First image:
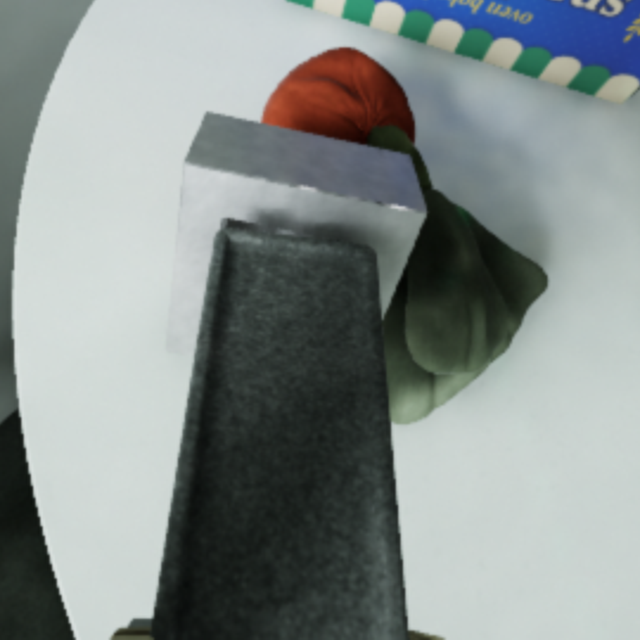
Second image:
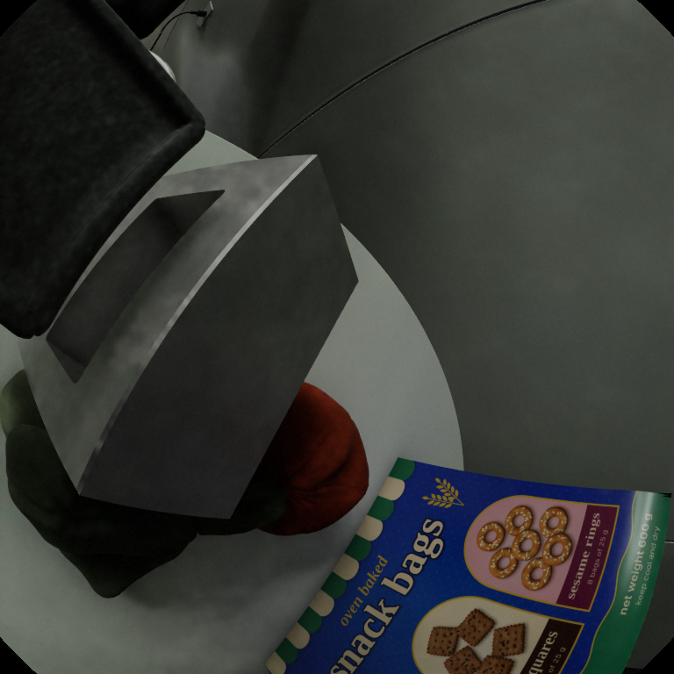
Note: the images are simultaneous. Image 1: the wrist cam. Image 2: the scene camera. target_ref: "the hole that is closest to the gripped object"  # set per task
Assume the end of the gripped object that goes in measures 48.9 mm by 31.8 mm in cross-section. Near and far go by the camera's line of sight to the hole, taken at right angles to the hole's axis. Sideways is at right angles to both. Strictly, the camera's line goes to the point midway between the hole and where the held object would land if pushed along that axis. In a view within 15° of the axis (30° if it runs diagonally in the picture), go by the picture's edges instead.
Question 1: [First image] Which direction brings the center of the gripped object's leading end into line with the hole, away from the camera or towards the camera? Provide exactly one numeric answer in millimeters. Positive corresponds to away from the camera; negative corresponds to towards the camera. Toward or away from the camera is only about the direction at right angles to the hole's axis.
10
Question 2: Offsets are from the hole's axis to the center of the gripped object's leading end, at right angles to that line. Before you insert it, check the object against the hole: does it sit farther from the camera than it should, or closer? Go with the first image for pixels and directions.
Closer
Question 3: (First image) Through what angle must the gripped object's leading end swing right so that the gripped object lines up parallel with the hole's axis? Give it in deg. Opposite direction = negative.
1
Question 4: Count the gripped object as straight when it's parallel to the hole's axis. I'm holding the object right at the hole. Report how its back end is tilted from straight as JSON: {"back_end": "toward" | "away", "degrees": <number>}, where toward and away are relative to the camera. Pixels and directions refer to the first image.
{"back_end": "away", "degrees": 14}
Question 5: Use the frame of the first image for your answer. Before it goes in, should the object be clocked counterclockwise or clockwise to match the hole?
clockwise
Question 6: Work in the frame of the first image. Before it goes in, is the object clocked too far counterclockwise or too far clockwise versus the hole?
counterclockwise
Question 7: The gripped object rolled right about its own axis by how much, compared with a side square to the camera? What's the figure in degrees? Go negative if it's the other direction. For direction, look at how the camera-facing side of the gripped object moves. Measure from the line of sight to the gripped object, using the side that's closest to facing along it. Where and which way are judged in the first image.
7
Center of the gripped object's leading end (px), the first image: x=290, y=268
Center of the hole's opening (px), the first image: x=288, y=274
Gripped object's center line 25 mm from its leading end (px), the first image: x=287, y=332
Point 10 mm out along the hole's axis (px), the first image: x=287, y=292
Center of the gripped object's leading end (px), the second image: x=108, y=234
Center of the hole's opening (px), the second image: x=119, y=266
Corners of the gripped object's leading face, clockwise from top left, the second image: x=152, y=181, x=212, y=132, x=42, y=344, x=43, y=328
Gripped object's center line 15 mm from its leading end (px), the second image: x=57, y=186
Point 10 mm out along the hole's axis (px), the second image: x=92, y=237
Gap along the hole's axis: 10 mm
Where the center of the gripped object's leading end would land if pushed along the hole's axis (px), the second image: x=137, y=267
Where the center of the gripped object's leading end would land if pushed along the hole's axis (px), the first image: x=291, y=250
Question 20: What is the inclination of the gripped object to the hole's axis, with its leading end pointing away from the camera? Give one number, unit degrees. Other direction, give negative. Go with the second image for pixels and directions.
-12
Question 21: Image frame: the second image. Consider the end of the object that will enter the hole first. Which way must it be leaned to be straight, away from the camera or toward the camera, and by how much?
Away from the camera, 12°
